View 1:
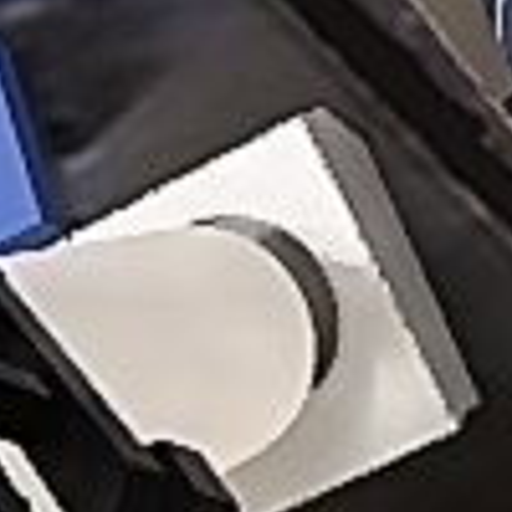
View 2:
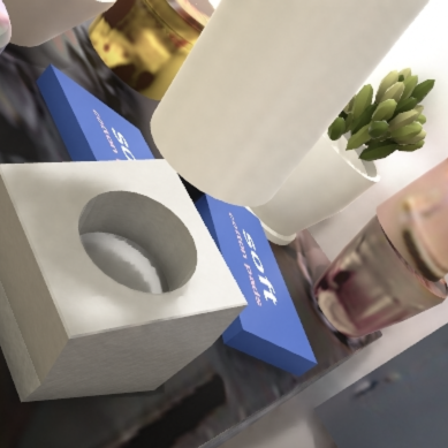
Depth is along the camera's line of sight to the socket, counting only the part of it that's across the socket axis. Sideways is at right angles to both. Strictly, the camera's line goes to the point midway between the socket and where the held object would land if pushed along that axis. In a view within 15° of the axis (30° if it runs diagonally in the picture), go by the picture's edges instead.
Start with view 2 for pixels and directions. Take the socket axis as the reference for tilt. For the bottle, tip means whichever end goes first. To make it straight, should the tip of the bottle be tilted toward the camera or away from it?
The tip should be tilted 6° away from the camera.

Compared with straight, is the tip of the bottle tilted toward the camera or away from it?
The tip is tilted 6° toward the camera.

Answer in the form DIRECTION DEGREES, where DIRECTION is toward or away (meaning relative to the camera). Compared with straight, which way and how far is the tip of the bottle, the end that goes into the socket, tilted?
toward 6

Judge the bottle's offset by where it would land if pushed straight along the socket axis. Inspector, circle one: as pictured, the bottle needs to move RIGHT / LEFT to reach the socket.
Left

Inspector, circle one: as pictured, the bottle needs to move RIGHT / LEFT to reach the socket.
Left

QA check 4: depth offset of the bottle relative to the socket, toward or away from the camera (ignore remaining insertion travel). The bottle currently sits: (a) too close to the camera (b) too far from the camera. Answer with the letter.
a
